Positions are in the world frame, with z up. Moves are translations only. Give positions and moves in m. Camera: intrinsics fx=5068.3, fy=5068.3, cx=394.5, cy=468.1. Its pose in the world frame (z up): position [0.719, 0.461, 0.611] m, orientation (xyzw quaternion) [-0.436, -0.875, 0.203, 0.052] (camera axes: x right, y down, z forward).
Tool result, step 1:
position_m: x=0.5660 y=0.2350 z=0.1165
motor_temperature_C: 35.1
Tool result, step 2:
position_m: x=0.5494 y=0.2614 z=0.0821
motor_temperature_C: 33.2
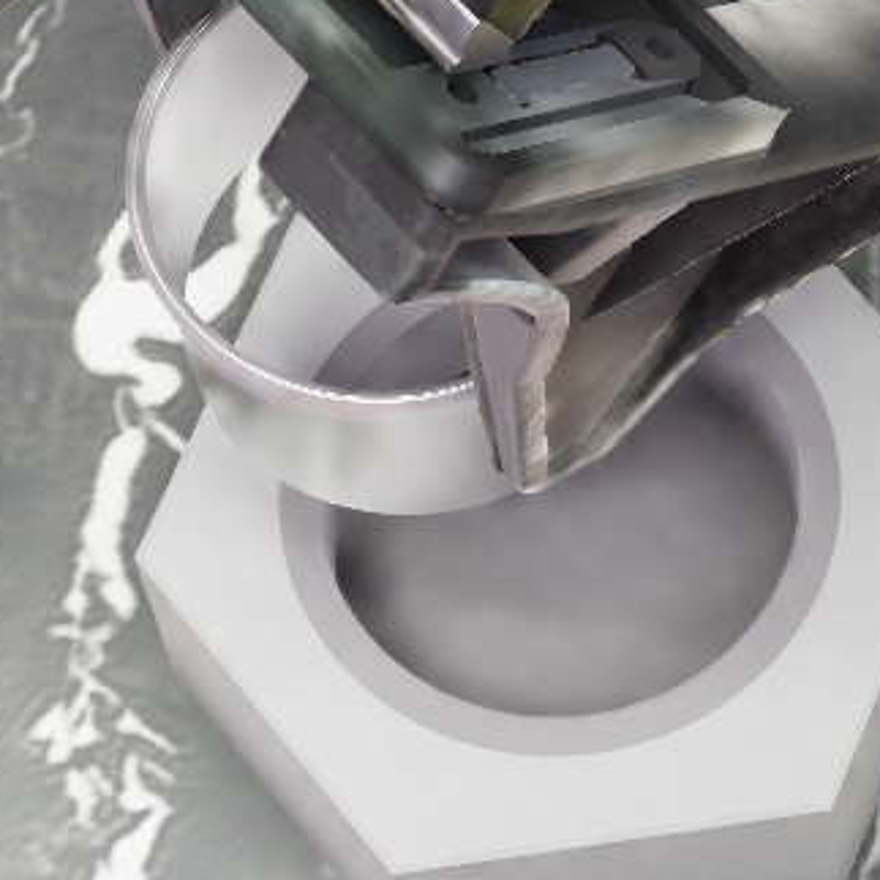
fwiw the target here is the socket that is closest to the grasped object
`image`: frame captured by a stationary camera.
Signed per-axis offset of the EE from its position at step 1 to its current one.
x=-0.0166 y=0.0264 z=-0.0344

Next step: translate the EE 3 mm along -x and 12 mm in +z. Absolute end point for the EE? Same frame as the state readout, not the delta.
x=0.5464 y=0.2614 z=0.0941

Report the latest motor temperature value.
33.2 C
